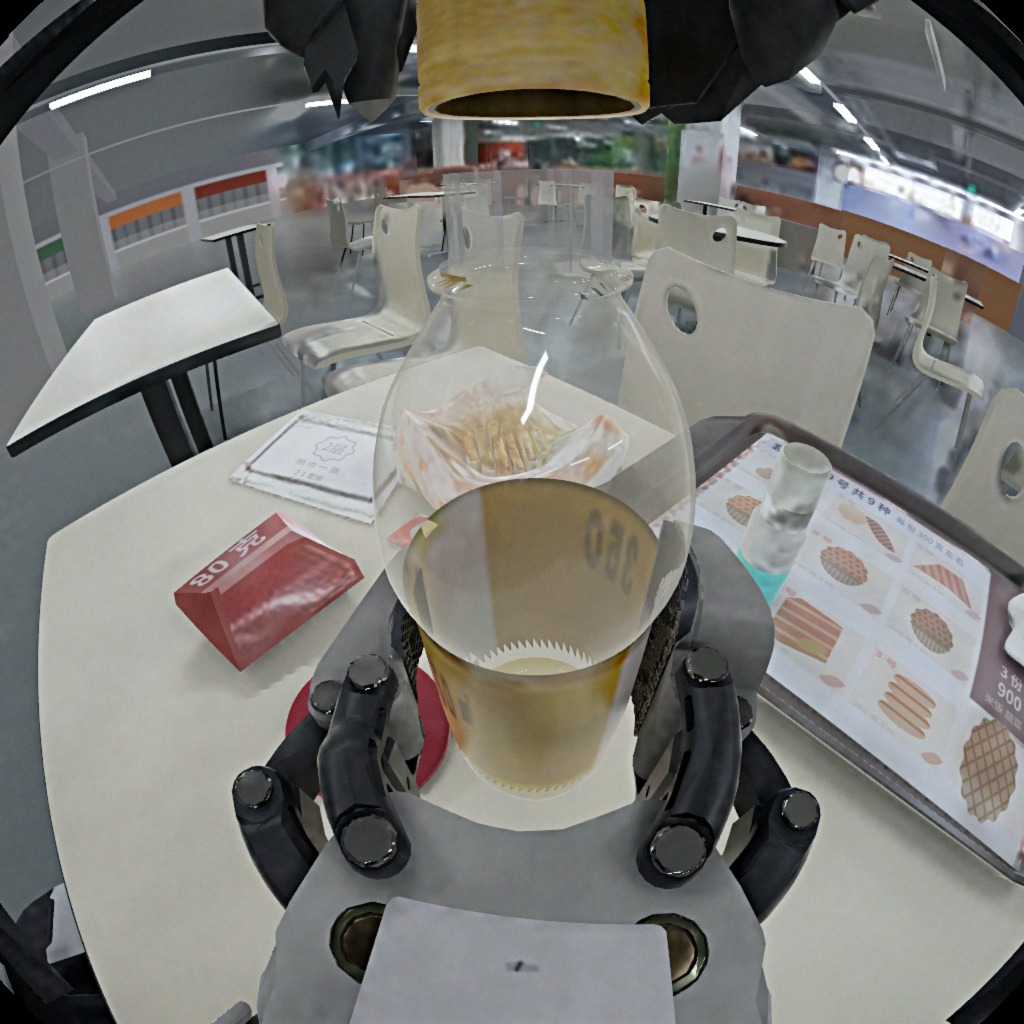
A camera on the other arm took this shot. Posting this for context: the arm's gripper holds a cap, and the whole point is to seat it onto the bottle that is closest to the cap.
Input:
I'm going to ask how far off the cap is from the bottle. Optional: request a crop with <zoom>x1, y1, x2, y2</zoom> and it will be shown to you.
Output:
<zoom>360, 0, 770, 410</zoom>
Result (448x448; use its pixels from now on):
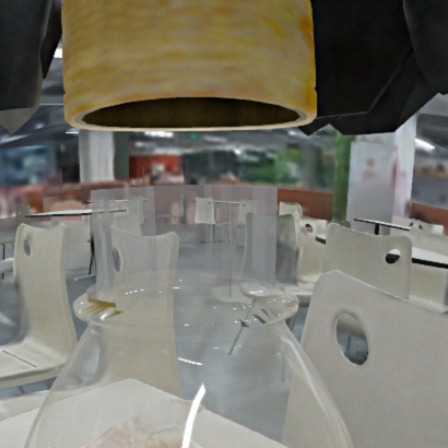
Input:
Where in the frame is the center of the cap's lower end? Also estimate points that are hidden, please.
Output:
(190, 117)
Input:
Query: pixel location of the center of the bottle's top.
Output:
(182, 184)
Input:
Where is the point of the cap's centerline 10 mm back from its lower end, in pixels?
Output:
(188, 44)
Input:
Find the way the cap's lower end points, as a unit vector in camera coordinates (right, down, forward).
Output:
[0.04, 0.77, 0.64]
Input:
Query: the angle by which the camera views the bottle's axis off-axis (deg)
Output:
90°
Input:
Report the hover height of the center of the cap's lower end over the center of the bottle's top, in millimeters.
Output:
9 mm
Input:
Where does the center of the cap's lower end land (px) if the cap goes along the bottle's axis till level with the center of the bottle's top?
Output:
(192, 184)
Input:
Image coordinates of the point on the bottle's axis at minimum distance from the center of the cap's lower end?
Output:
(181, 120)
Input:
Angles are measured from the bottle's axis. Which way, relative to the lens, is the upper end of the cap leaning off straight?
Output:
Away from the lens
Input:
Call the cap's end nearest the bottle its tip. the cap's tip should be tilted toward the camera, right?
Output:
no
